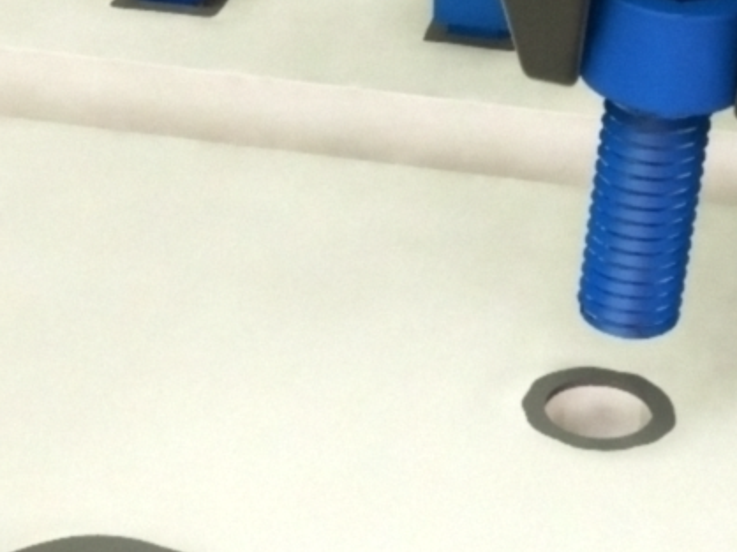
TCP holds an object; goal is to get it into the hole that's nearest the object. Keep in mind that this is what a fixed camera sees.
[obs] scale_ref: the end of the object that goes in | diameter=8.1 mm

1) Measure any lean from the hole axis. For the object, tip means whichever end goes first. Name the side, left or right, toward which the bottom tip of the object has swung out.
left
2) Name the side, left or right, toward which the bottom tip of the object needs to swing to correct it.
right
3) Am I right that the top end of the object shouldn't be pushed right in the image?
Yes
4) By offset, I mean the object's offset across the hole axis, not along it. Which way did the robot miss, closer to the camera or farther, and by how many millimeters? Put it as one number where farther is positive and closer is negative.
-5.7 mm
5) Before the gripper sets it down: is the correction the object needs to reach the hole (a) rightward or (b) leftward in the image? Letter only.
b
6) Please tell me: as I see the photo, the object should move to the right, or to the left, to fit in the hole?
To the left
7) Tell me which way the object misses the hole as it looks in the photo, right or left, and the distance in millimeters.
Right, 1.7 millimeters
